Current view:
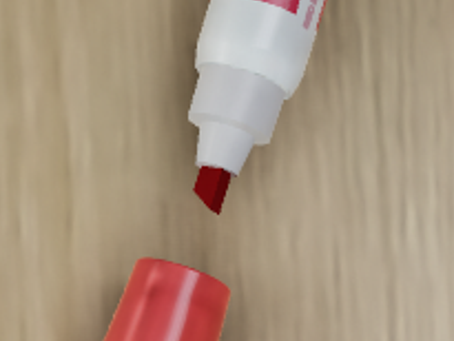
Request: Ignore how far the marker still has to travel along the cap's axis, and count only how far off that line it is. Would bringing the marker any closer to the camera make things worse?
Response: Yes
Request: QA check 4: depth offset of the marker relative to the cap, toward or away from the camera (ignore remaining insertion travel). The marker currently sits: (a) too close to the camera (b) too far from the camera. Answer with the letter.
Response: a
